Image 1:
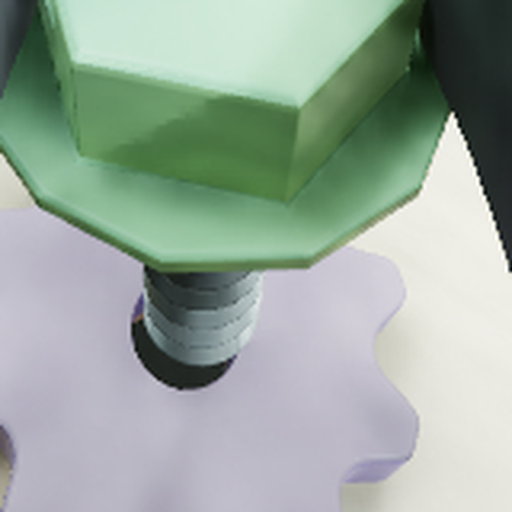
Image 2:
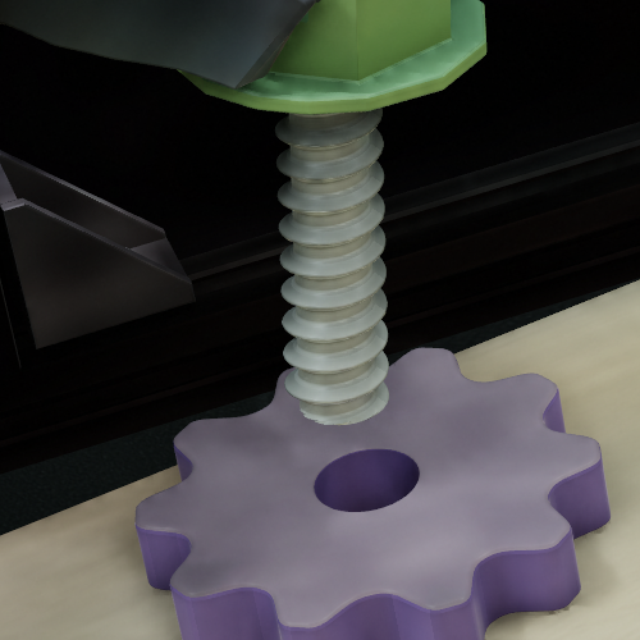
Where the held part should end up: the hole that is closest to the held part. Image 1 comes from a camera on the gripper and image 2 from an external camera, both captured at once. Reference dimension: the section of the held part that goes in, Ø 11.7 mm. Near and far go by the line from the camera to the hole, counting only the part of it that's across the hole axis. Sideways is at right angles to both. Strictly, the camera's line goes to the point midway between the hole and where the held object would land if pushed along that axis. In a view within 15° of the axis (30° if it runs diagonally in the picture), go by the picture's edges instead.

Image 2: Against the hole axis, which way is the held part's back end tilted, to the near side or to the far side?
far side
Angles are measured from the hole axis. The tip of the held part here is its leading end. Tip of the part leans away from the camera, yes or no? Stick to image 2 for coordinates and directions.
No
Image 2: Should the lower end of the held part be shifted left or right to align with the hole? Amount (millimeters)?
right, 1 mm
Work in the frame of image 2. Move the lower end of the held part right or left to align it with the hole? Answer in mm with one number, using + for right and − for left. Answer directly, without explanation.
1
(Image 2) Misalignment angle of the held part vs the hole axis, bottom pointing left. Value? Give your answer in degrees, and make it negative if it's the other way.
8
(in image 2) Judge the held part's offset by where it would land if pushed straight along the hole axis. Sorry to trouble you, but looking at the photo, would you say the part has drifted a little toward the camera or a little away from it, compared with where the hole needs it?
away
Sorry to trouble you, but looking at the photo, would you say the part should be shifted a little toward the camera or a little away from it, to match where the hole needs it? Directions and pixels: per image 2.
toward
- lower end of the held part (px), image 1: (195, 312)
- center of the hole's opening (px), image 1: (185, 329)
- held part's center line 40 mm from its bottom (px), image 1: (206, 87)
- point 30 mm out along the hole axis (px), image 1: (231, 217)
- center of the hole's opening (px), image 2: (366, 479)
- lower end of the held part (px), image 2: (342, 402)
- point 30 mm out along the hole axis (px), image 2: (323, 259)
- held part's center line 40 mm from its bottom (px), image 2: (332, 85)
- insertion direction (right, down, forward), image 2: [0.14, 0.83, 0.54]
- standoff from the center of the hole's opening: 10 mm
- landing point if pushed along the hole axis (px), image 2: (356, 474)
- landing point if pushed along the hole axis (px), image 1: (182, 344)
